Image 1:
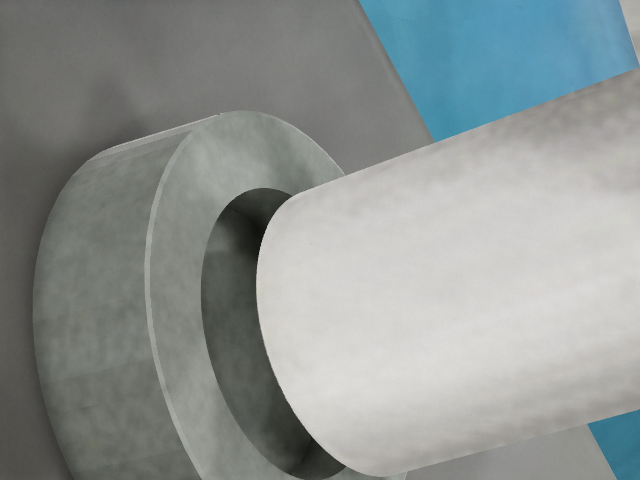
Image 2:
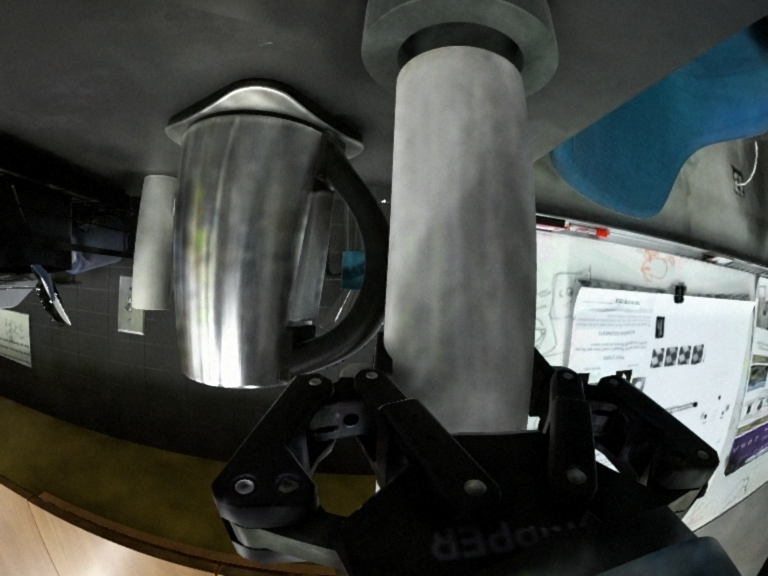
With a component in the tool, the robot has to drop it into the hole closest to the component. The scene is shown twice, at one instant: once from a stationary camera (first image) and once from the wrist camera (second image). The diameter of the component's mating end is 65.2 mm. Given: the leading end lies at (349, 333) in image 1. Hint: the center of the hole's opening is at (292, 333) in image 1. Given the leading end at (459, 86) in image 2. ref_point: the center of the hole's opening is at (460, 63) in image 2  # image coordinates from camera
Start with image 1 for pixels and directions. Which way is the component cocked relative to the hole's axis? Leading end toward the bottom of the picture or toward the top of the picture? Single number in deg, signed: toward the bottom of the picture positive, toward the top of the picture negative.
+4

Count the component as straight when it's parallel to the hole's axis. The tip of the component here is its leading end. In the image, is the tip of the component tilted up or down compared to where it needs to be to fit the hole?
down
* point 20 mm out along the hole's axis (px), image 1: (366, 315)

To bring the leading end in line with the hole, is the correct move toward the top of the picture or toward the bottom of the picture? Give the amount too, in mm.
up, 2.9 mm

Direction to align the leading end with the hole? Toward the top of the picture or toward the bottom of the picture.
up
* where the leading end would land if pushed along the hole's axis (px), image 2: (459, 66)
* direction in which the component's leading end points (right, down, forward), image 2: [0.05, -1.00, 0.08]
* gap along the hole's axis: 13.3 mm

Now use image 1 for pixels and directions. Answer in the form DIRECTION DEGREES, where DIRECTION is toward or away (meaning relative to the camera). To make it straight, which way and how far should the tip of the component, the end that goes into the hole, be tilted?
toward 2

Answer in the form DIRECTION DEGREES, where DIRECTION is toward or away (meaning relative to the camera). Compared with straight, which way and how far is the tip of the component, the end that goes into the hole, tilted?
away 2
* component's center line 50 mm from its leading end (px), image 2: (462, 172)
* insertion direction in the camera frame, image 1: [-0.82, 0.22, 0.54]

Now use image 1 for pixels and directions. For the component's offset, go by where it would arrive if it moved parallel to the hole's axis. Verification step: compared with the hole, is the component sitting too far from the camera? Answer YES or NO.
YES

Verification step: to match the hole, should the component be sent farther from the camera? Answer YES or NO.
NO
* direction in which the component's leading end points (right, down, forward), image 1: [-0.78, 0.28, 0.56]
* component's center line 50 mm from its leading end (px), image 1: (538, 270)
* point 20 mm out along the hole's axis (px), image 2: (461, 94)
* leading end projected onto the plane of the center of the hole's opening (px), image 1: (300, 344)
